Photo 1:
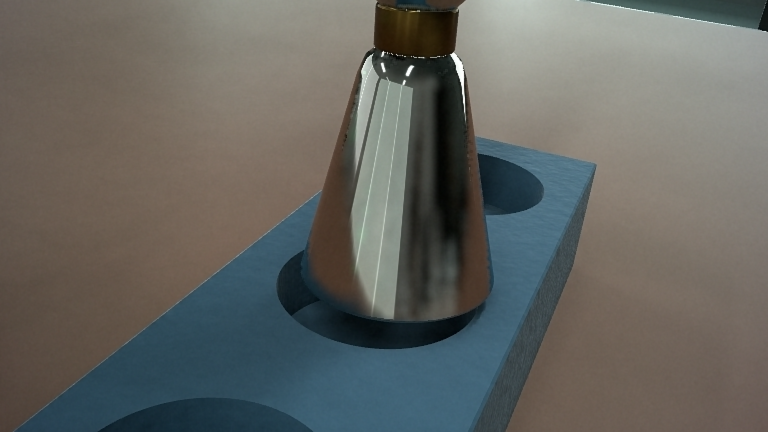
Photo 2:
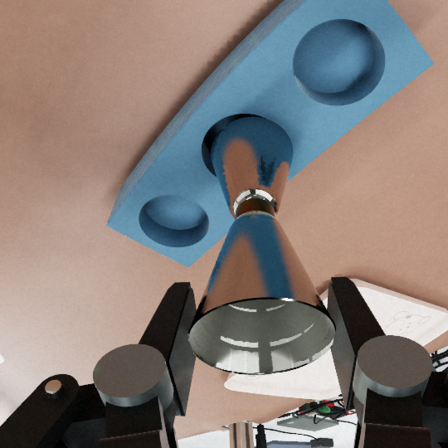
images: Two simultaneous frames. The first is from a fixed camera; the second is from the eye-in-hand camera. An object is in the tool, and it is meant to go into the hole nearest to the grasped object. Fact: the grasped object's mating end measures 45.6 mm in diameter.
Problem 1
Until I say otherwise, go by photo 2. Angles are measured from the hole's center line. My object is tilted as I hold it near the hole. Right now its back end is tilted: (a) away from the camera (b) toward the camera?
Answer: b
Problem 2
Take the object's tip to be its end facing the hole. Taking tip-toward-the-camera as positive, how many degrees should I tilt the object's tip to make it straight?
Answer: 3 degrees
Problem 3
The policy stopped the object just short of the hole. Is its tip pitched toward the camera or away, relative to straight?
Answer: Its tip is pitched away from the camera.
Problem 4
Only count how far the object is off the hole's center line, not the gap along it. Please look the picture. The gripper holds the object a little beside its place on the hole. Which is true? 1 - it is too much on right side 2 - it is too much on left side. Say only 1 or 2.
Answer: 1
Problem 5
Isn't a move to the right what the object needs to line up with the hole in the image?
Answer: No
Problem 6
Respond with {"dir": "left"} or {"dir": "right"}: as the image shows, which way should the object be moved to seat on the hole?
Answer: {"dir": "left"}
